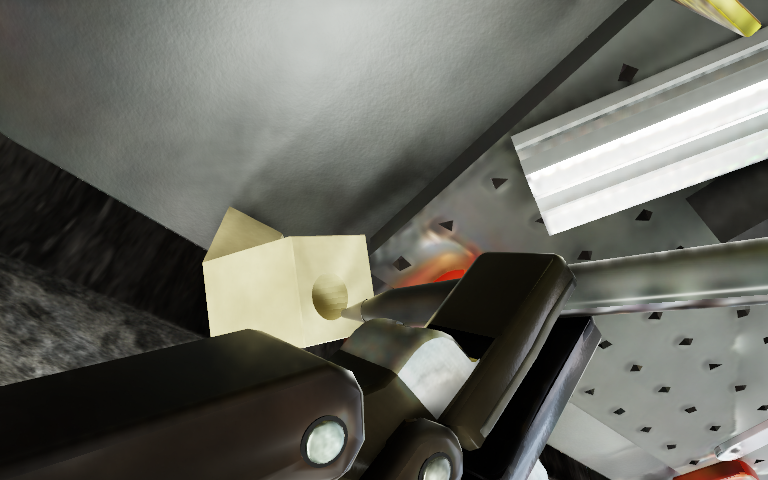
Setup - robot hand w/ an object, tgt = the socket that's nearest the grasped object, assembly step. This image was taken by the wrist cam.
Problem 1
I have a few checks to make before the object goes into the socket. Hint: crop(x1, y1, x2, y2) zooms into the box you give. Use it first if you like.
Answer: crop(260, 210, 450, 400)
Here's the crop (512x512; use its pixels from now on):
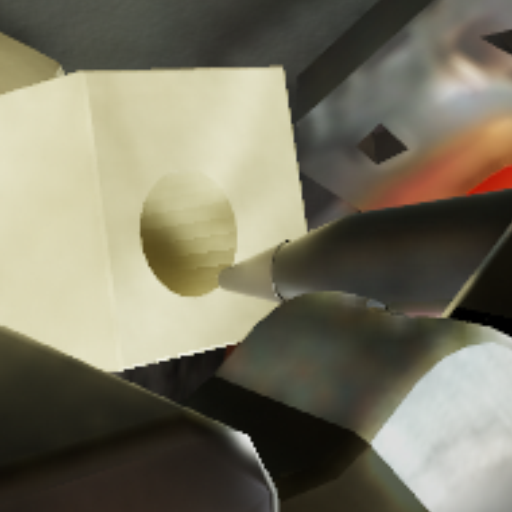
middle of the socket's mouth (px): (190, 232)
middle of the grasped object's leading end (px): (225, 279)
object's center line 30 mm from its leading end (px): (457, 256)
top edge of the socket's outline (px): (182, 168)
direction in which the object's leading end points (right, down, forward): [-0.73, 0.17, 0.66]
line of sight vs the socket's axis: 41 deg
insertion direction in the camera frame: [-0.73, 0.18, 0.66]
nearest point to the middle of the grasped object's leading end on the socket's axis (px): (235, 225)
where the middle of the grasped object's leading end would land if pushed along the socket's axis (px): (179, 285)
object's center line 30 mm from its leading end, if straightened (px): (456, 253)
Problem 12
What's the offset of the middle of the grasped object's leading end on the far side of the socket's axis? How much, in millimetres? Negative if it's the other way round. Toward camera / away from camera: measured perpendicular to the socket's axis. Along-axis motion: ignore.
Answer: -2.4
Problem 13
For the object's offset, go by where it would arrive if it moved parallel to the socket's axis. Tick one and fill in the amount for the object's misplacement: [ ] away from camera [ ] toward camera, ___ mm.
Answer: Toward camera, 2.4 mm
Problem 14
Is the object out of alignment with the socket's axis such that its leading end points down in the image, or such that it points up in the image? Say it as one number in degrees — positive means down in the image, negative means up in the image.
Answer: -1
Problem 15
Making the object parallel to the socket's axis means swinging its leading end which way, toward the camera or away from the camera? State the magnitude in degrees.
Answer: 0 deg
